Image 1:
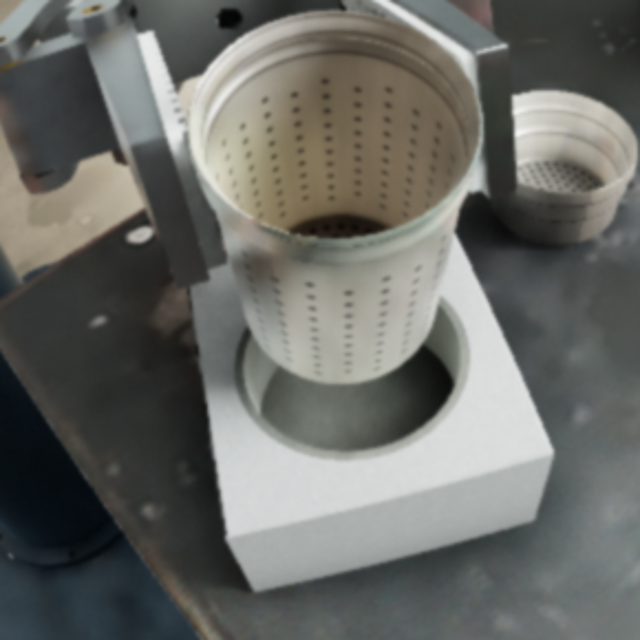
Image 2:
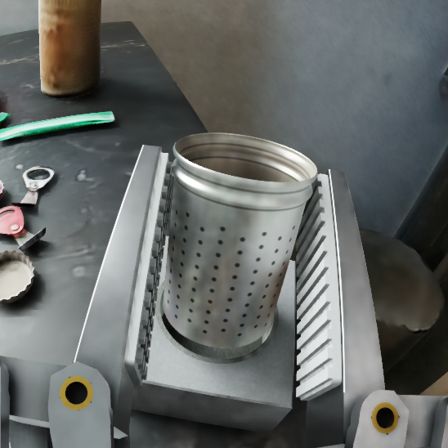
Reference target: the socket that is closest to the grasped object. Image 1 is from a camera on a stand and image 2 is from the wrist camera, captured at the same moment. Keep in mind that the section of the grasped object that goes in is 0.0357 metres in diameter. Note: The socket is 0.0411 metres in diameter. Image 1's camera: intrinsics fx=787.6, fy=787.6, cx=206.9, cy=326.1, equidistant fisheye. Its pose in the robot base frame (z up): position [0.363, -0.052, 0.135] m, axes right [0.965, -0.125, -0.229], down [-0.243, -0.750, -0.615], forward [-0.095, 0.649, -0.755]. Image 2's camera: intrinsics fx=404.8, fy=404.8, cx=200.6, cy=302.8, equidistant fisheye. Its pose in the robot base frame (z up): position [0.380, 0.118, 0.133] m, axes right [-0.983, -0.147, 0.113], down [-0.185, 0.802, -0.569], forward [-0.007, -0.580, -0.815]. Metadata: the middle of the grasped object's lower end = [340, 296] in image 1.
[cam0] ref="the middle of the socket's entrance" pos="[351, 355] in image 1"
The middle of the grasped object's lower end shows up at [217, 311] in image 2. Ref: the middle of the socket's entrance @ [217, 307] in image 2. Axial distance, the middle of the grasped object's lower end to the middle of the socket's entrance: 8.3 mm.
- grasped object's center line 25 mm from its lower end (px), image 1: [338, 227]
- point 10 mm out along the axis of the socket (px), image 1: [346, 322]
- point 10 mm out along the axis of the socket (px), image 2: [222, 290]
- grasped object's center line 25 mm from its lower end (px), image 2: [229, 246]
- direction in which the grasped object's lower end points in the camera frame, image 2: [-0.12, 0.77, 0.63]
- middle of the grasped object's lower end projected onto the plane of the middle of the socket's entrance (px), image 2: [213, 324]
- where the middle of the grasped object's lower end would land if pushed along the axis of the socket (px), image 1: [344, 323]

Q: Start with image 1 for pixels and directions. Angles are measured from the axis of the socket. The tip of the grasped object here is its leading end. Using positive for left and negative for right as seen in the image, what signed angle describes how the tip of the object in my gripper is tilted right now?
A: 3°

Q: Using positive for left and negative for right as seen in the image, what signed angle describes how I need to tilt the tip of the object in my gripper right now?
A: -3°

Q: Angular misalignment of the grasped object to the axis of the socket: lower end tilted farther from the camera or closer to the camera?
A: farther

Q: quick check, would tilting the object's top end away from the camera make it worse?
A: no

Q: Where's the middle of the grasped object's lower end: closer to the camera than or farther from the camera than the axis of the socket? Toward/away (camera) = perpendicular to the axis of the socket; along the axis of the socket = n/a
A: farther

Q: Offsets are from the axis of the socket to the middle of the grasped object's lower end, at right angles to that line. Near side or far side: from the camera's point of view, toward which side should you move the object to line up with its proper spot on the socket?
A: Near side
